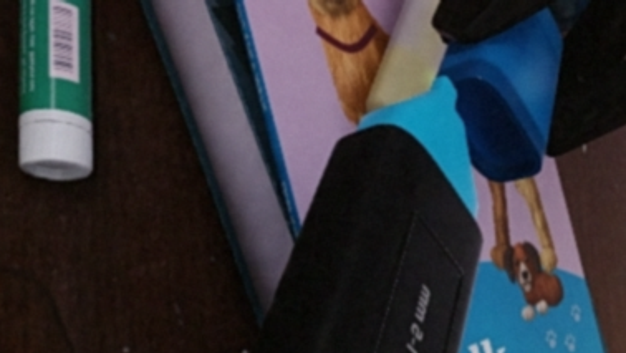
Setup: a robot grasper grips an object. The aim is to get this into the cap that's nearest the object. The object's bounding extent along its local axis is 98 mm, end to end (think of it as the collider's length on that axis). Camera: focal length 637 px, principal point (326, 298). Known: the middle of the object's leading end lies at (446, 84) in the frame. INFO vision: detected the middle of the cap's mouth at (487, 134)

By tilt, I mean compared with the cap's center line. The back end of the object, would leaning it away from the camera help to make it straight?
Yes
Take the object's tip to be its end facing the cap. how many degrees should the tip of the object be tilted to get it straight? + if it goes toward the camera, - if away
+6°
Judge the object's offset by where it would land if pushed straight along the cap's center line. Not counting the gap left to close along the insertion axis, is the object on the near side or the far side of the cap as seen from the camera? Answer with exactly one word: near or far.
near
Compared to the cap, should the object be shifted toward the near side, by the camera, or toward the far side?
Toward the far side, 14 mm.
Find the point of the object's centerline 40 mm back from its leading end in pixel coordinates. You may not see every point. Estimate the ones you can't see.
(386, 281)
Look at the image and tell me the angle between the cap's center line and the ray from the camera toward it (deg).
48°
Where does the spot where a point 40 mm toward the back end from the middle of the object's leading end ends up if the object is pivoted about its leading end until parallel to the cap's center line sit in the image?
(379, 295)
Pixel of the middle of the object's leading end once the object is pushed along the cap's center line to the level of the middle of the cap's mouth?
(452, 64)
